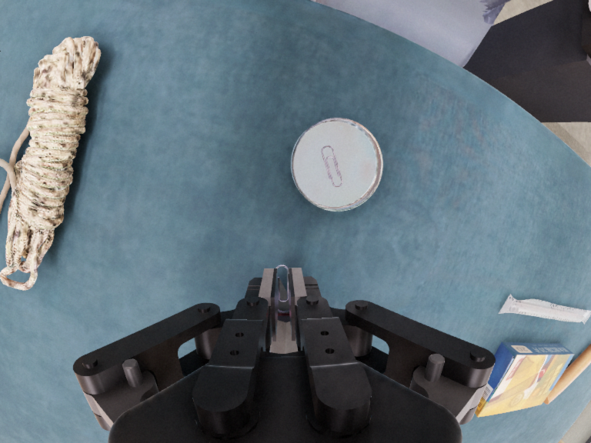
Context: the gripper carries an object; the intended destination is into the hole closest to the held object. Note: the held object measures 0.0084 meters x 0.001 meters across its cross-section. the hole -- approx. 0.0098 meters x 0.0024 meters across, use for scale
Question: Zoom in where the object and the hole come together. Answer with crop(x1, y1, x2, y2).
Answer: crop(240, 250, 340, 350)
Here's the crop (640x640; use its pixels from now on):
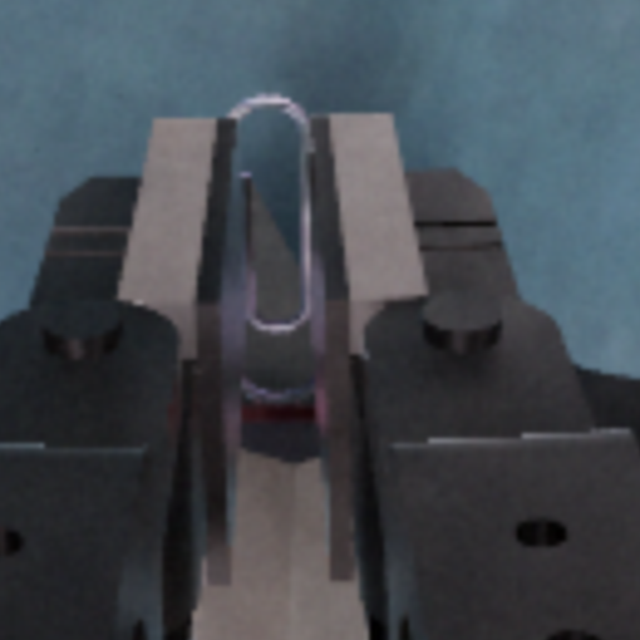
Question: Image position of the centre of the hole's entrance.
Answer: [288, 413]
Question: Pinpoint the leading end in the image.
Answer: [281, 403]
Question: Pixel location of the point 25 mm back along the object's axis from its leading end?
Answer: [272, 137]
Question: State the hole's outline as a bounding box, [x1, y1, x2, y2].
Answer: [230, 406, 346, 420]
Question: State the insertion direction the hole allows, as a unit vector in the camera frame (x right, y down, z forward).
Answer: [-0.06, 0.97, 0.22]
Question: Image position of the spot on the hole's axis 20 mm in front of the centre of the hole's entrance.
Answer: [298, 203]
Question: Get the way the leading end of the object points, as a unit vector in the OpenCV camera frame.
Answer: [0.02, 0.98, 0.20]
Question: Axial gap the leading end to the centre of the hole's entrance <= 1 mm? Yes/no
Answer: yes
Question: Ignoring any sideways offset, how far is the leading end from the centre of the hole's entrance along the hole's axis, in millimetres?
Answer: 0 mm
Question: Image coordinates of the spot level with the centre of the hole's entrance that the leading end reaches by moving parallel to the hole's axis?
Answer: [281, 404]
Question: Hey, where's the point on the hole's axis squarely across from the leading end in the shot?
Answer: [288, 412]
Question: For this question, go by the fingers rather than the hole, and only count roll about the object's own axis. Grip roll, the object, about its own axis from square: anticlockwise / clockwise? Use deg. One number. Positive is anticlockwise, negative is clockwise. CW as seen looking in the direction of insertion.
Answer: 3
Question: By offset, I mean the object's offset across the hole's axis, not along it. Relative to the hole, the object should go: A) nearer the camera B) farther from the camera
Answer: A
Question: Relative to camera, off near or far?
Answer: Far
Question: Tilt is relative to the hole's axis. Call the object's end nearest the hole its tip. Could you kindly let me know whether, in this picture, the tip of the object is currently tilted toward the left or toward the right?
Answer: The tip is tilted toward the right.
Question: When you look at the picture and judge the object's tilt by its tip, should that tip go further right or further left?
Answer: The tip should go further left.
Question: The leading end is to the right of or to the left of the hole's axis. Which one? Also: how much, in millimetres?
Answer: left, 1 mm
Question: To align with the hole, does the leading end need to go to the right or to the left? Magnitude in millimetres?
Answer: right, 1 mm
